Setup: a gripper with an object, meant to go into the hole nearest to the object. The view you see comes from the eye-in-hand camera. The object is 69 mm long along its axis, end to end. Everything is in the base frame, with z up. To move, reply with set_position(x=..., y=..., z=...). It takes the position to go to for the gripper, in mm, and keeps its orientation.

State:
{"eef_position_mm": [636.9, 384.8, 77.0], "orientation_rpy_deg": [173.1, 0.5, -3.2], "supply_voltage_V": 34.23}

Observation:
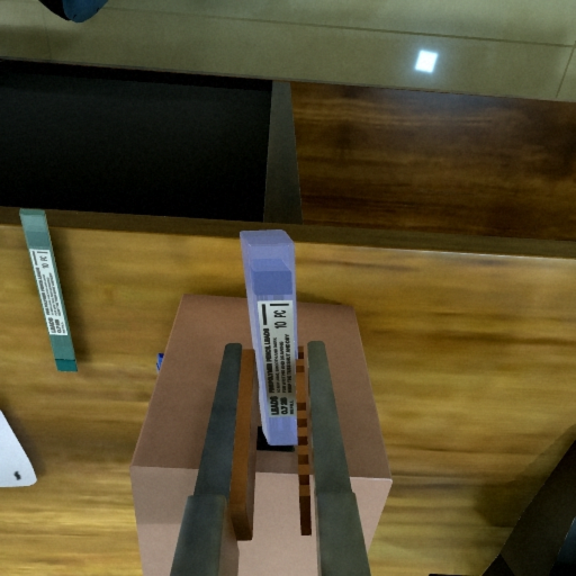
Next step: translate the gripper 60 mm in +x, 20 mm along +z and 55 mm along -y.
set_position(x=696.9, y=329.8, z=97.0)
